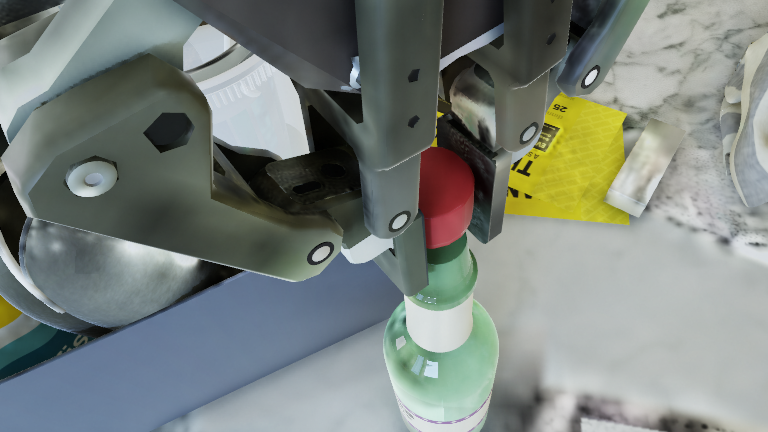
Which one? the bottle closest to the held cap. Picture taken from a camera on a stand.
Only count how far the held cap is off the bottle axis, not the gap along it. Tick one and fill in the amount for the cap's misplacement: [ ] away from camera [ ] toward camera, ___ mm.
Away from camera, 1.2 mm

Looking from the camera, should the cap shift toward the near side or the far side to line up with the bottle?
Near side

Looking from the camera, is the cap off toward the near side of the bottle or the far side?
Far side

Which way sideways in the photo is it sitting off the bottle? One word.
left

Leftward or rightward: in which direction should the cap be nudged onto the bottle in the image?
Rightward

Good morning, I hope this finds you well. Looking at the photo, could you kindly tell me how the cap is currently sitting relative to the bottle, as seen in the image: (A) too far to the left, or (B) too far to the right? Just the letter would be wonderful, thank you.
A
